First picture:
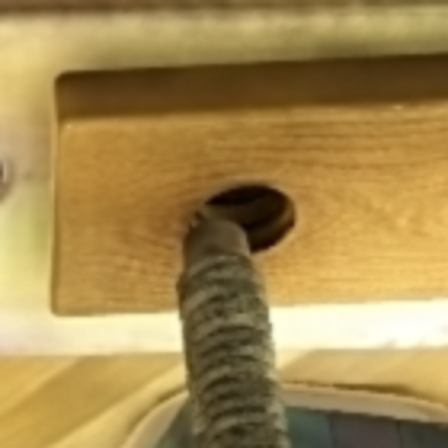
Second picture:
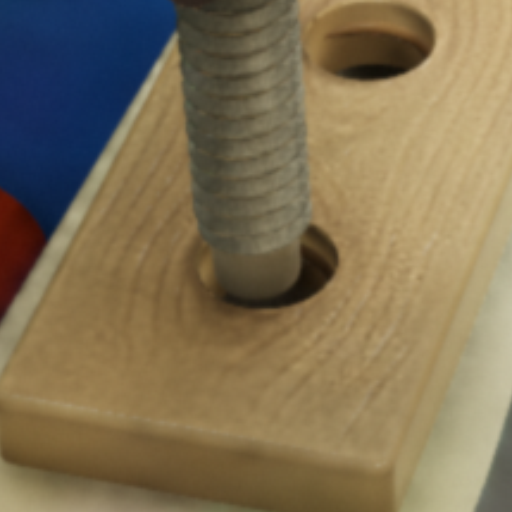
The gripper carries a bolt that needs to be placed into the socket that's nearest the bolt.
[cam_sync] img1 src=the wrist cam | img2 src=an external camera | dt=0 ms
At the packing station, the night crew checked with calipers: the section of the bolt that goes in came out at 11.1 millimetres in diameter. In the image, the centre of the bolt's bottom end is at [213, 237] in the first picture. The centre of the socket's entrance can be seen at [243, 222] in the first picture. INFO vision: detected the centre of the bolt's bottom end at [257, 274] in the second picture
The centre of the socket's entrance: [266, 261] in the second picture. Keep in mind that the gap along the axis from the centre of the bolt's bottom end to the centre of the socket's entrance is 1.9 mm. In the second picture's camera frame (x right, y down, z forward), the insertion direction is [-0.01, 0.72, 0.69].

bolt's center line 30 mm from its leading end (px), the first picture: [239, 427]
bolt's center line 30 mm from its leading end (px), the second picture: [238, 32]
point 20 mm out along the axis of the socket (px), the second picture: [255, 102]
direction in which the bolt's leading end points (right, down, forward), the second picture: [0.00, 0.71, 0.70]
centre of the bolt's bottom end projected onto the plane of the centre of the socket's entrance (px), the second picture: [258, 289]
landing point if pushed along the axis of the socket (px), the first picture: [211, 226]

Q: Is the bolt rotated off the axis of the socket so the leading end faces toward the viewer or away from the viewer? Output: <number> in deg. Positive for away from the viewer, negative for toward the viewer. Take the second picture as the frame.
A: 1

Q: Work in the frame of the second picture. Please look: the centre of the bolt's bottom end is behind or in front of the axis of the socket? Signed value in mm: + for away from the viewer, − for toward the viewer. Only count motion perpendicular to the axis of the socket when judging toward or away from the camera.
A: -4.0

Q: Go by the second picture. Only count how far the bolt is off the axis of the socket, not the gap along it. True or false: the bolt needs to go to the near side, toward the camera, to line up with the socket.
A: False

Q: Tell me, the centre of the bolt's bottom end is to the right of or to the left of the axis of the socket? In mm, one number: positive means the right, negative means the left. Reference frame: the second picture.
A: -1.0
